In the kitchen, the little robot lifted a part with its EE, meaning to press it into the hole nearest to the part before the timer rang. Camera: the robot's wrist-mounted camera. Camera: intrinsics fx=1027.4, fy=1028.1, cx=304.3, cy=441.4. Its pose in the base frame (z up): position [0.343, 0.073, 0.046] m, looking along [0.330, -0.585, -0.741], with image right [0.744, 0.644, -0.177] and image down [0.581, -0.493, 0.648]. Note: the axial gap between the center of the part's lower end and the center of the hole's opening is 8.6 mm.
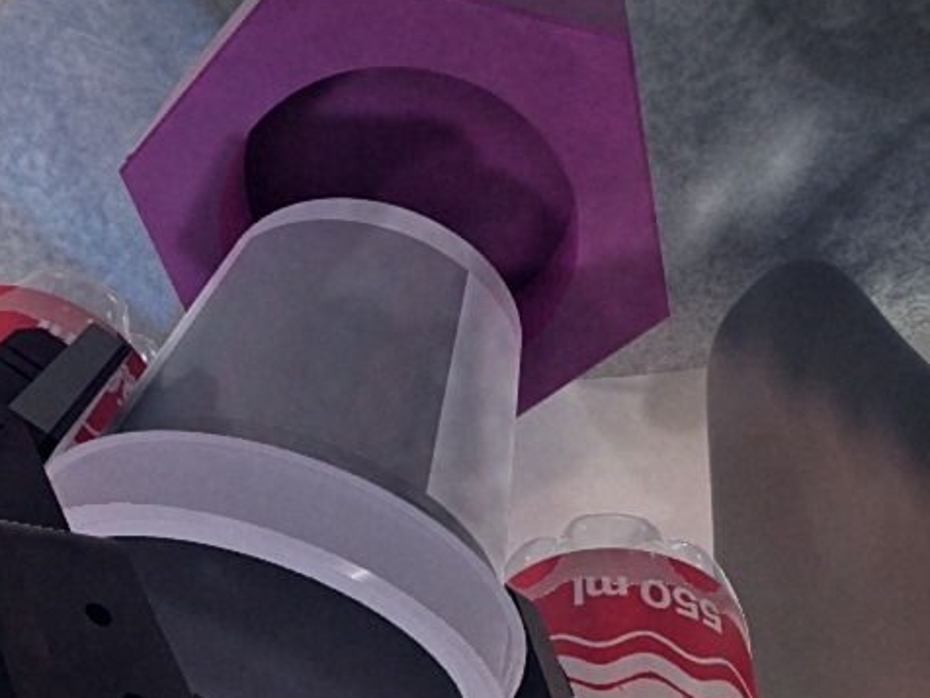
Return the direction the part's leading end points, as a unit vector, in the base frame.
[-0.03, 0.20, -0.98]
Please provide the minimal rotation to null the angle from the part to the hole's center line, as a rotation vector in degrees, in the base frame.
[-12, -1, 0]
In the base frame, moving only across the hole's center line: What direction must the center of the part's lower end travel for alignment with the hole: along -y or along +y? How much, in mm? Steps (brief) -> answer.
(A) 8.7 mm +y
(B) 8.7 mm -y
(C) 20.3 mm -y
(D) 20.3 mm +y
Move right ≈ 1.1 mm, along [0.84, 0.54, 0.00]
Move to the far side ≈ -9.7 mm, along [0.54, -0.84, 0.00]
y: 1.1 × 0.54 + -9.7 × -0.84 = 8.7 mm
Final answer: A
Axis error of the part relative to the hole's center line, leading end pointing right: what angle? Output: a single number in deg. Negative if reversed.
+5
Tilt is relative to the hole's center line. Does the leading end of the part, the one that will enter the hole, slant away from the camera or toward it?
toward
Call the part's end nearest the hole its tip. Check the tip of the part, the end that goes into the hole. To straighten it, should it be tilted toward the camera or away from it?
Away from it
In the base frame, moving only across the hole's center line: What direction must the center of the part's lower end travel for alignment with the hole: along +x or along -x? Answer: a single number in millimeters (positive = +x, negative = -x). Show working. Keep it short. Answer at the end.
Move right ≈ 1.1 mm, along [0.84, 0.54, 0.00]
Move to the far side ≈ -9.7 mm, along [0.54, -0.84, 0.00]
x: 1.1 × 0.84 + -9.7 × 0.54 = -4.3 mm
Final answer: -4.3
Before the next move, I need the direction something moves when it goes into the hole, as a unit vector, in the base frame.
[0.00, 0.00, -1.00]
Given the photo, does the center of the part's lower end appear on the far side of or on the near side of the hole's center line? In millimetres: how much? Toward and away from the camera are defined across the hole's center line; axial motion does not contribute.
far side, 9.7 mm
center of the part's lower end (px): (370, 317)
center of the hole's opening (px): (393, 245)
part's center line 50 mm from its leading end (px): (283, 556)
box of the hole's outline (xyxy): [218, 66, 577, 386]
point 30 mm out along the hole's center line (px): (370, 347)
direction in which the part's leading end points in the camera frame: [0.28, -0.75, 0.60]
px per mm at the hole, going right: 5.9
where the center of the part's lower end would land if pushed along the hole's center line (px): (376, 290)
